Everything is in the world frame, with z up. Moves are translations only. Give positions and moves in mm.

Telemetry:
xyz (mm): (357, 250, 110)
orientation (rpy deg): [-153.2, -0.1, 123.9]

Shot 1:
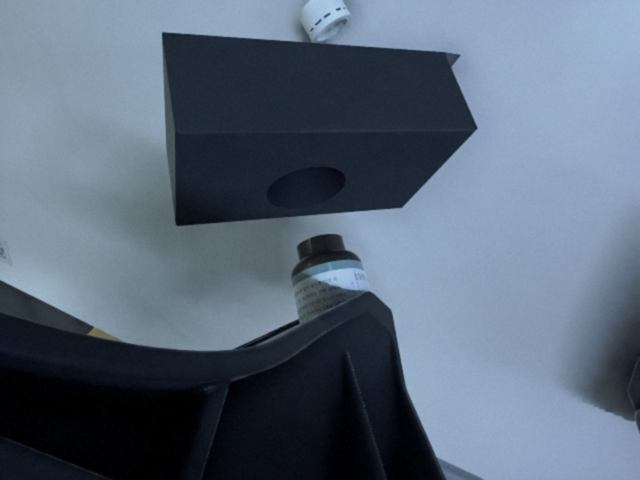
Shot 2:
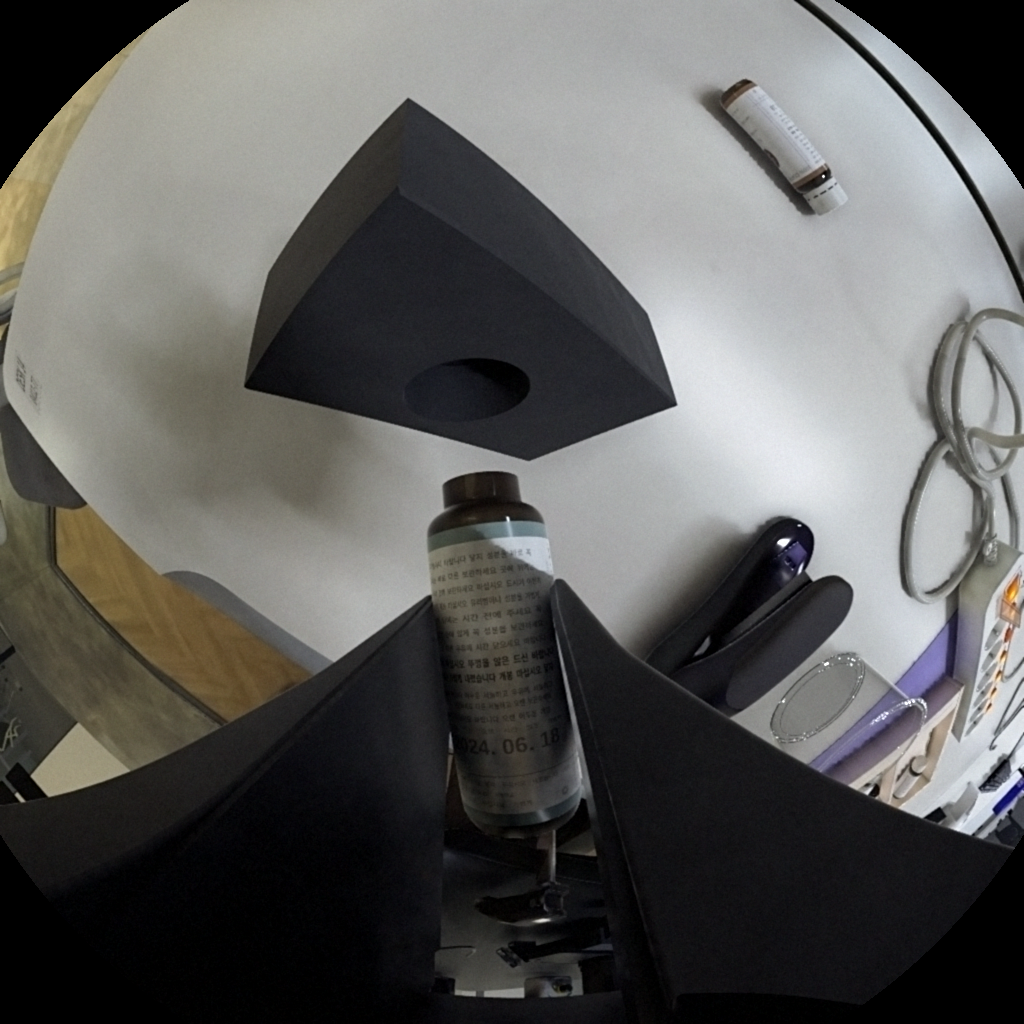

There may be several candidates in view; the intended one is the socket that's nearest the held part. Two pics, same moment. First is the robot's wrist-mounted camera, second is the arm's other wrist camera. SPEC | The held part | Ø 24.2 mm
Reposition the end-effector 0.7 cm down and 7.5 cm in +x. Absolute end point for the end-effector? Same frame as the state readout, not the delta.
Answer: (432, 250, 103)
